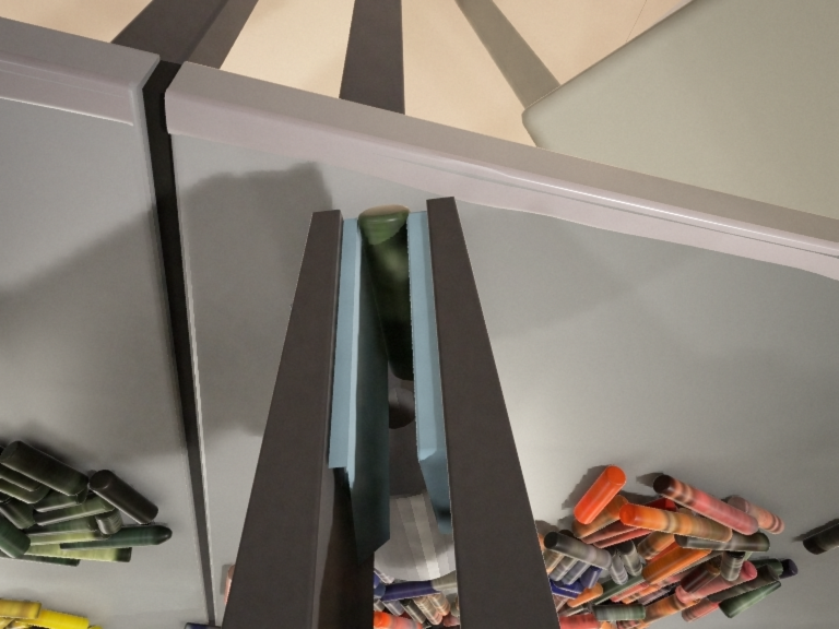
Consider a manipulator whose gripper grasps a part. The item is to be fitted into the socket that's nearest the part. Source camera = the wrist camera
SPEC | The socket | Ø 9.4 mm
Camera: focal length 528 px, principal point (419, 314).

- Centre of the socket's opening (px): (395, 407)
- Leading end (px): (413, 371)
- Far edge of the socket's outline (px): (391, 388)
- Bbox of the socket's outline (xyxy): [370, 387, 419, 429]
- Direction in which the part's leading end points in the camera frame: [0.12, 0.77, 0.62]
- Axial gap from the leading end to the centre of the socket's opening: 7.9 mm
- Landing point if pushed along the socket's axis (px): (417, 395)
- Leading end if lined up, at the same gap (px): (389, 383)
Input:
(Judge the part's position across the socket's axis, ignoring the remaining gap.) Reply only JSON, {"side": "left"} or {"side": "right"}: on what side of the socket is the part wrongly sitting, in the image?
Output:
{"side": "right"}
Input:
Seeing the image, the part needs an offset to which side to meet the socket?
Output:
The left
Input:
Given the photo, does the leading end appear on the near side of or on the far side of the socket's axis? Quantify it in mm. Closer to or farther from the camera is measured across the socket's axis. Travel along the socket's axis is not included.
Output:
Far side, 1.7 mm
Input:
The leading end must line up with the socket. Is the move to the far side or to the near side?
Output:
Near side
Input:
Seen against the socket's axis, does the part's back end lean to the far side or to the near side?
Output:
Far side
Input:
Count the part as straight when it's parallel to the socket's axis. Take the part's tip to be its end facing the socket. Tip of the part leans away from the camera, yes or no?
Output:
No
